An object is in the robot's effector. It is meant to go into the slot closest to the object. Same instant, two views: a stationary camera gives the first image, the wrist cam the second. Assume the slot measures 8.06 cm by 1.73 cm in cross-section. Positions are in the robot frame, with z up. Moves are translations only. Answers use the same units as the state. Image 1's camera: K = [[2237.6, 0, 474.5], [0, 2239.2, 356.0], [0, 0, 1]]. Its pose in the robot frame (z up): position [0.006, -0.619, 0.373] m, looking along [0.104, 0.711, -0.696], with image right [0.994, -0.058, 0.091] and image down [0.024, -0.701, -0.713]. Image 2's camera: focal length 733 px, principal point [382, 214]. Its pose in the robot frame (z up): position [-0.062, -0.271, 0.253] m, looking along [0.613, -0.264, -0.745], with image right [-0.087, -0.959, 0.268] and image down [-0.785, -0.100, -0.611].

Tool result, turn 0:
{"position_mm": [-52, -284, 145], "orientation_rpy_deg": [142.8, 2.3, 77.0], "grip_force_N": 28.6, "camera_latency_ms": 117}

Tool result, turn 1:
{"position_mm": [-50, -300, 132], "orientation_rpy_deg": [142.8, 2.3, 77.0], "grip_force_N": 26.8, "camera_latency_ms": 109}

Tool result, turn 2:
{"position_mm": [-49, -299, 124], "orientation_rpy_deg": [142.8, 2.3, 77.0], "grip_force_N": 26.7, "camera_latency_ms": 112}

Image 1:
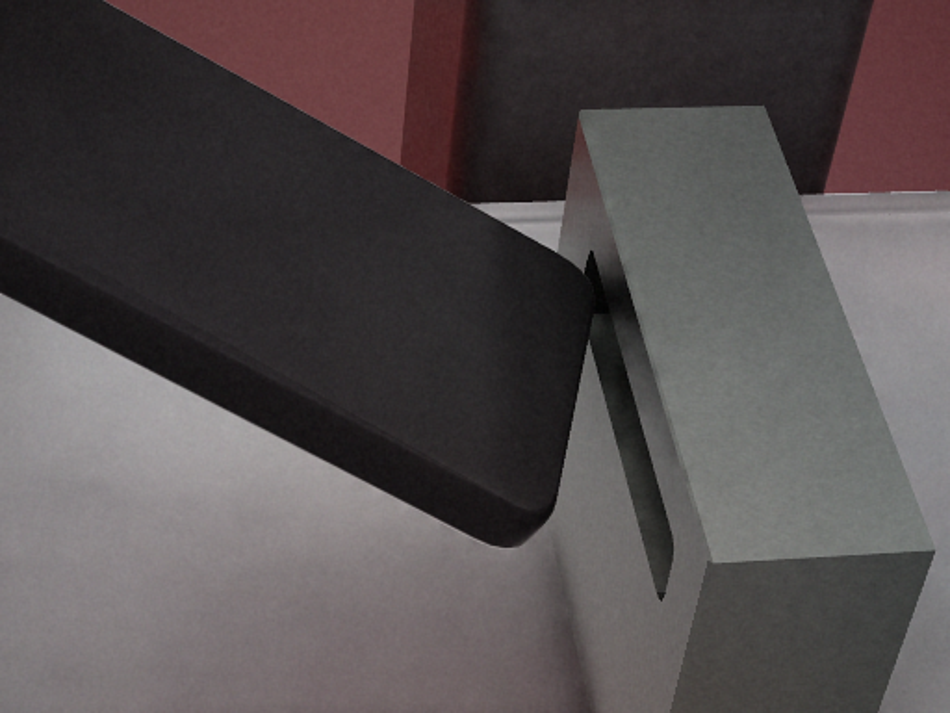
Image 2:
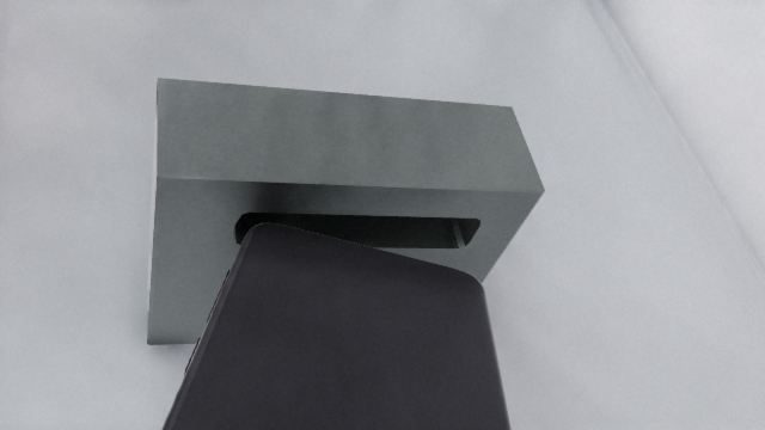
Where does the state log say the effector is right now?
[-49, -299, 124]
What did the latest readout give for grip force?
26.7 N
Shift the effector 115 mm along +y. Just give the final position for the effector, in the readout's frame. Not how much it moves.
[-49, -184, 124]
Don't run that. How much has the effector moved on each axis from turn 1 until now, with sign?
[1, 1, -8]
